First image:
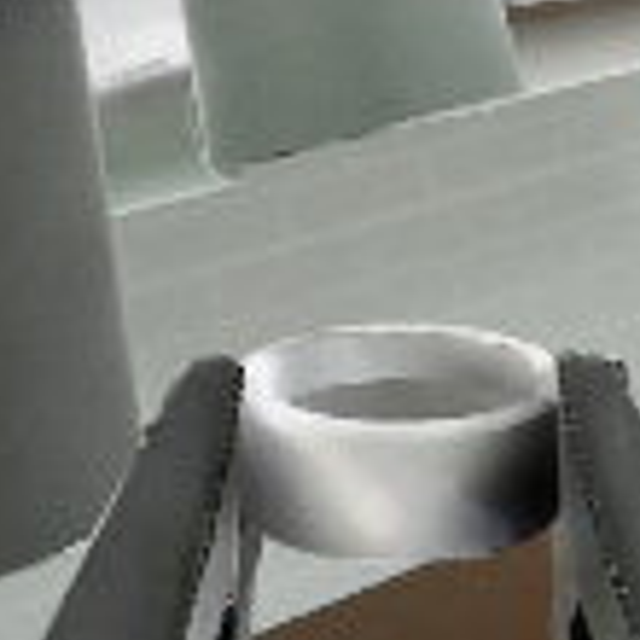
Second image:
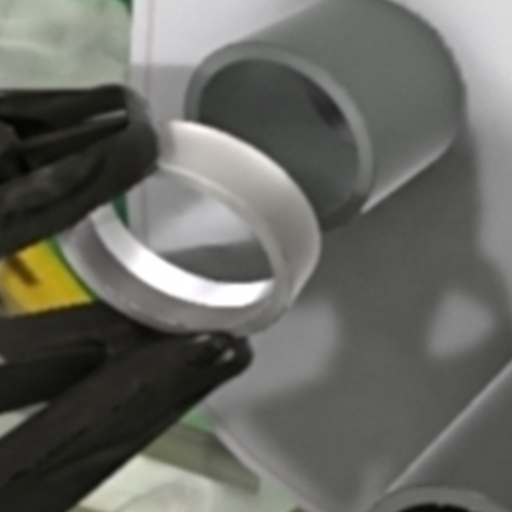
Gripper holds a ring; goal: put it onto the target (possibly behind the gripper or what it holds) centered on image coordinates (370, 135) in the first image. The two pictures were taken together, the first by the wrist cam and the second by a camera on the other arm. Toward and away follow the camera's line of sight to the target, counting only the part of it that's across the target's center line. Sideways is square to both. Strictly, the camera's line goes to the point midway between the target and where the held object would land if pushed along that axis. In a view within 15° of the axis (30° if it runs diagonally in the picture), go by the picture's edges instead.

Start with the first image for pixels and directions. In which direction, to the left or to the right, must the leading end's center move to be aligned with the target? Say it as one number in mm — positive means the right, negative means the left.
2
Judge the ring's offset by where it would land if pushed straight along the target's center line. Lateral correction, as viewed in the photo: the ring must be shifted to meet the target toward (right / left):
Right
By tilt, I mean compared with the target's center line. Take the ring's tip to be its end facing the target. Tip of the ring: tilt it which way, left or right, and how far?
13° to the left
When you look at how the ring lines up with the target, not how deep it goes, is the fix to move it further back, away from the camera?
No
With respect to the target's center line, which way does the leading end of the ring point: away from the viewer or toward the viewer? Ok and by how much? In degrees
7 degrees toward
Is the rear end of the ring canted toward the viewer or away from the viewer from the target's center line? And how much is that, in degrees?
7 degrees away
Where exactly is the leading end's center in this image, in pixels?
x=399, y=370
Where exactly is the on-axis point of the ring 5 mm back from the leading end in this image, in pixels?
x=399, y=441
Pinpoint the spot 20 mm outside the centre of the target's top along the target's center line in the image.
x=428, y=409
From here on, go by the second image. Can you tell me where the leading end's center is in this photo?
x=206, y=211
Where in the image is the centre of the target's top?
x=277, y=141
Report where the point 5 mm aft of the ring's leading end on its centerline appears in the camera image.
x=185, y=238
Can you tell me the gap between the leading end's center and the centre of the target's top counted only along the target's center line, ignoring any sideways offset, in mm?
17
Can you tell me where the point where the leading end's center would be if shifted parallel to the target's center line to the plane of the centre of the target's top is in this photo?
x=296, y=154
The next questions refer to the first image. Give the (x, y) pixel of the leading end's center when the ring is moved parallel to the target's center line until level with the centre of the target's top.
x=351, y=139
